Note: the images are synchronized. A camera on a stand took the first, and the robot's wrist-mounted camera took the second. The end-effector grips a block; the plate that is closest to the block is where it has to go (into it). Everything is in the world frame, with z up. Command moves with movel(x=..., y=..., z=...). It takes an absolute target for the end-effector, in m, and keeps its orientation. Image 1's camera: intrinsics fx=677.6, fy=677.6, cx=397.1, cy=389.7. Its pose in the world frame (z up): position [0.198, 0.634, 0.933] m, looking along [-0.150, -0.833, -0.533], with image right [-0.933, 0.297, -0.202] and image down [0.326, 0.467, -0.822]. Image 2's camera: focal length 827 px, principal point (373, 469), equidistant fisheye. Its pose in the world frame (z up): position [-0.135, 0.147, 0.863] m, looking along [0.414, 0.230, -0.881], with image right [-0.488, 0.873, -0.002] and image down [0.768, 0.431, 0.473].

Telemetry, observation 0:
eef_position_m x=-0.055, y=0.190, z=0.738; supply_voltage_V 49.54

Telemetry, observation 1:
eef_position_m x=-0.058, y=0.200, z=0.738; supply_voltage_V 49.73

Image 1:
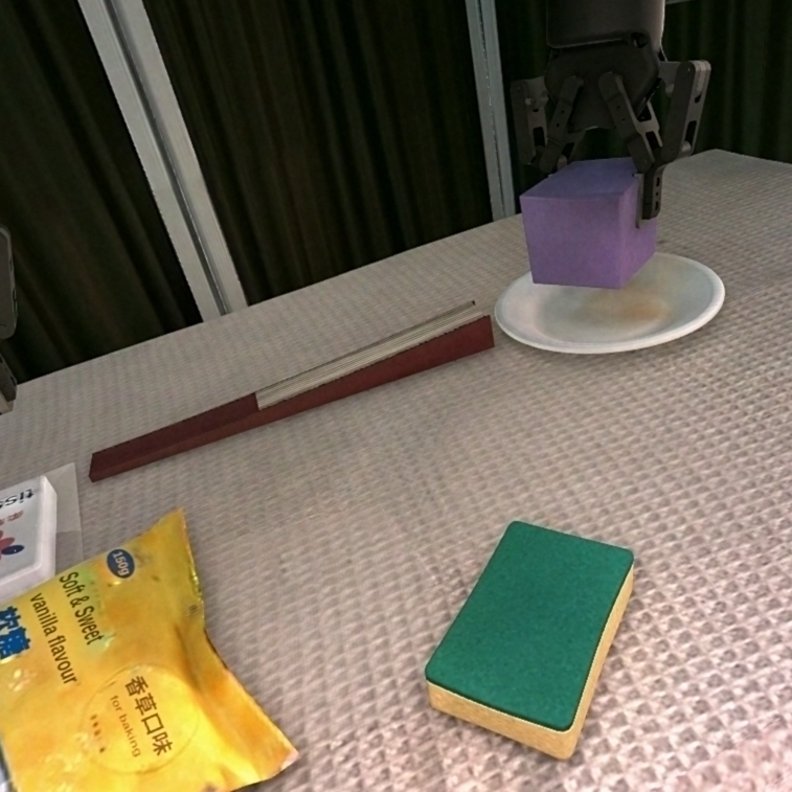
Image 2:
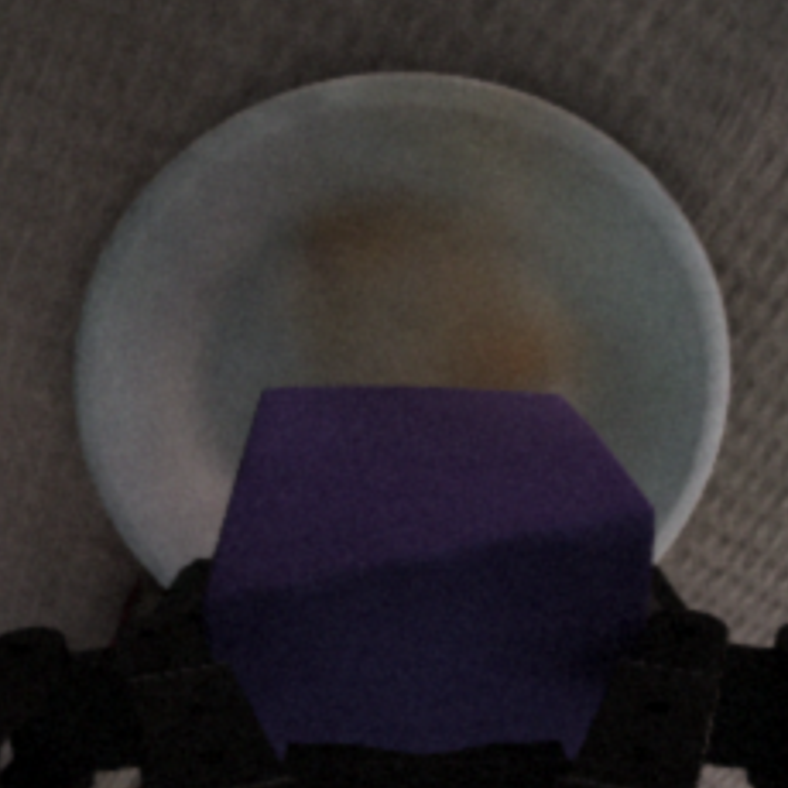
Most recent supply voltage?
49.73 V
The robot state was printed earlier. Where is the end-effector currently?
x=-0.058, y=0.200, z=0.738
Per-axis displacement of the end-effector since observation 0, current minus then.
x=-0.003, y=0.010, z=0.000
